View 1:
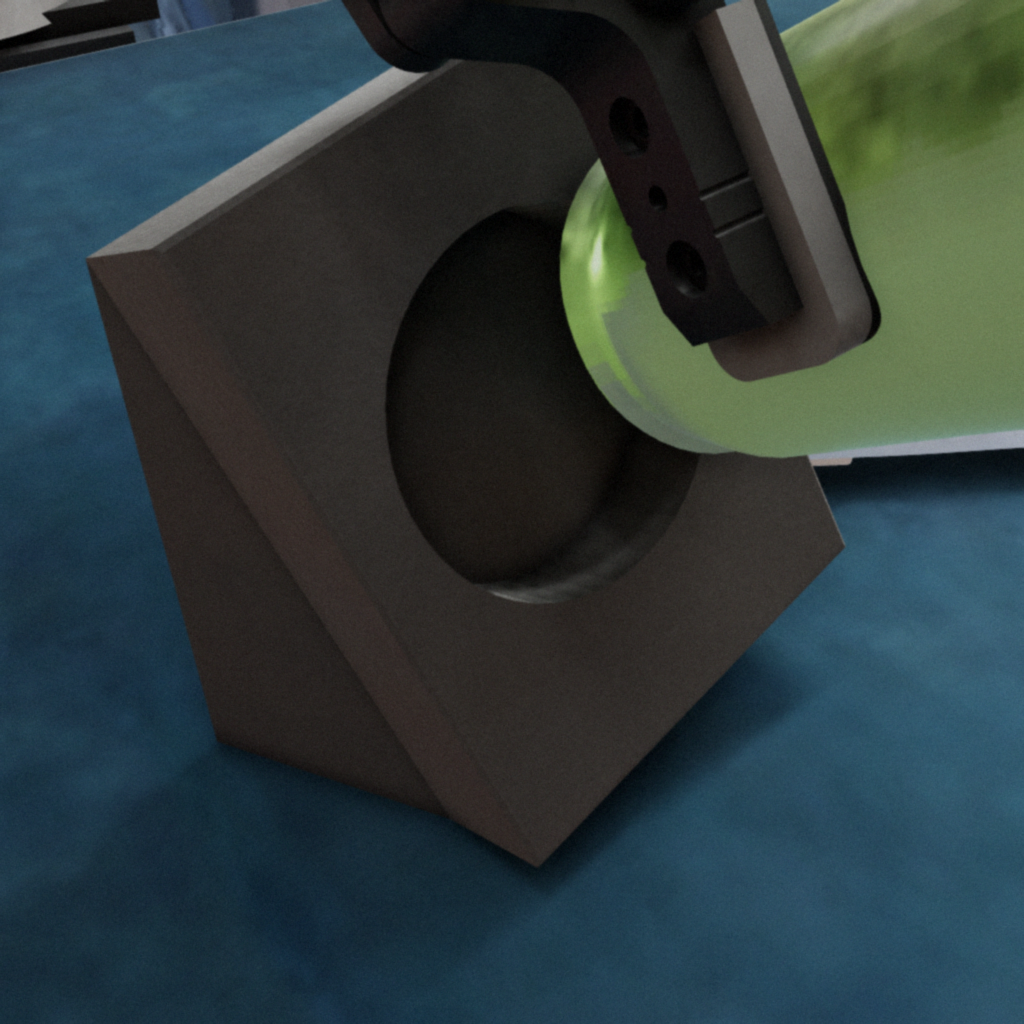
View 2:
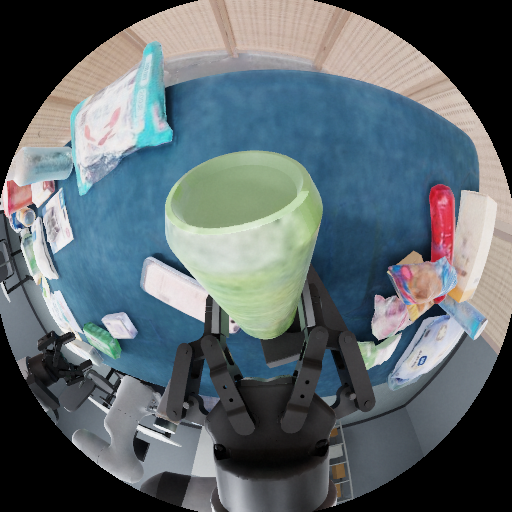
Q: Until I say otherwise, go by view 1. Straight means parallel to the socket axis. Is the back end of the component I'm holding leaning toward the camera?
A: Yes.
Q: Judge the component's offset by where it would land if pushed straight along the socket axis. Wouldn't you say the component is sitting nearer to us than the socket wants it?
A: No
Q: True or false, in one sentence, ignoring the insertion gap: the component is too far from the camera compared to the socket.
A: True, it is too far from the camera.
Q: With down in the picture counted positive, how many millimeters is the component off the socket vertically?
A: -19 mm
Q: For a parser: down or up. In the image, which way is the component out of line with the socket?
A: up
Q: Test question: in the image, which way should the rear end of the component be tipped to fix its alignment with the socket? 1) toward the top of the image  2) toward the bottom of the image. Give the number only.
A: 2
